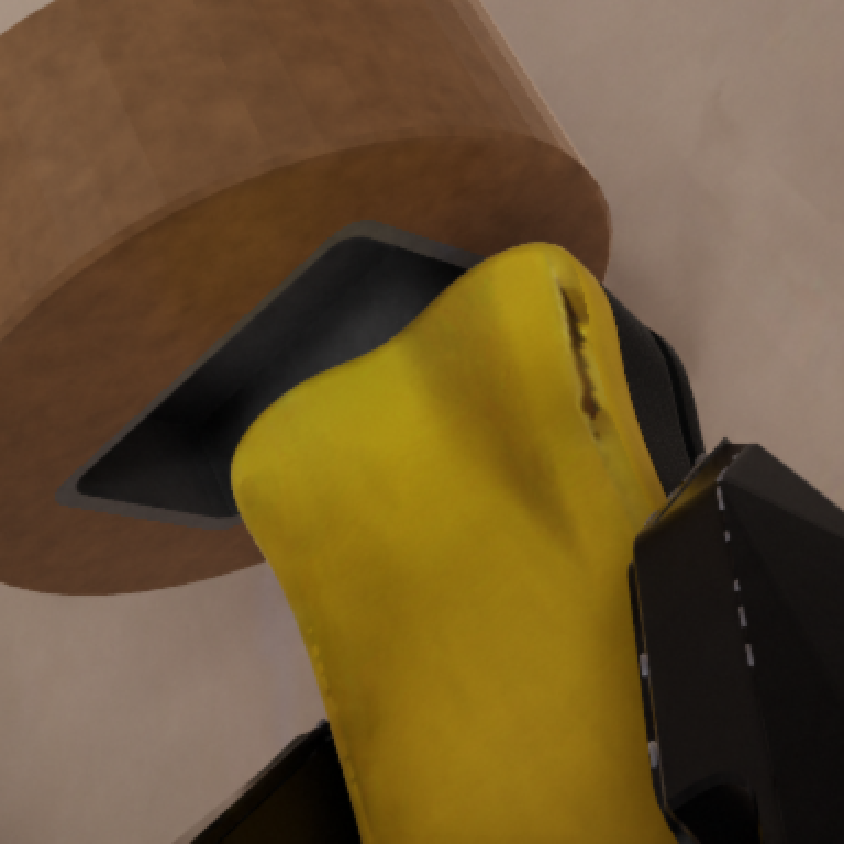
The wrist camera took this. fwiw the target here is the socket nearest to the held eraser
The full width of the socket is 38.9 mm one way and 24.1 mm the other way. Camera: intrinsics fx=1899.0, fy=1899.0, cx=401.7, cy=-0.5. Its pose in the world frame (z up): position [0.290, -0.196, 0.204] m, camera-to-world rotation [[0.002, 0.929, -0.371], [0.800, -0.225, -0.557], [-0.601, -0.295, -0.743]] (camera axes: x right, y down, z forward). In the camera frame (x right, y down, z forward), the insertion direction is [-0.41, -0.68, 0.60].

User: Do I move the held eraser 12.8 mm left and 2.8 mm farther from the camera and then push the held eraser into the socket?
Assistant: No. Tilt the held eraser's rear end 5 degrees right and 9 degrees farther from the camera, pivoting on its leading end. Twist it 11 degrees counterclockwise, as seen from its rear end. Then make that move, and guide it straight in.
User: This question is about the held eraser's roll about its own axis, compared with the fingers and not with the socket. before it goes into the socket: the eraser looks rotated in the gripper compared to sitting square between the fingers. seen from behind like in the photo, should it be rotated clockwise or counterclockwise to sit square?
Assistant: counterclockwise
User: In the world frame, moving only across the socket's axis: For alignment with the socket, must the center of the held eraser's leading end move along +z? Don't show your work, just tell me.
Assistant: yes
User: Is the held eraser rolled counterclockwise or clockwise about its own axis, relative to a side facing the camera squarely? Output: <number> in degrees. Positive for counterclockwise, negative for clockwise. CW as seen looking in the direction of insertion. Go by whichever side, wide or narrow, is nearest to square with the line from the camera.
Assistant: 19
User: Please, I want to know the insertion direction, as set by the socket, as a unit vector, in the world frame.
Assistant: [-0.86, -0.51, 0.00]
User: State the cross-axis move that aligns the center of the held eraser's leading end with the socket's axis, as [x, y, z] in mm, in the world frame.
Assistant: [6.4, -10.8, 3.8]
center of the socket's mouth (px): x=288, y=386
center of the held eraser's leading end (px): x=437, y=371
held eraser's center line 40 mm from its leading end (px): x=596, y=775
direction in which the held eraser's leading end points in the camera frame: [-0.29, -0.62, 0.73]
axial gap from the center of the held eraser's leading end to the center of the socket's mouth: 7.2 mm
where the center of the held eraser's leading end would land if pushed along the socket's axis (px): x=405, y=309
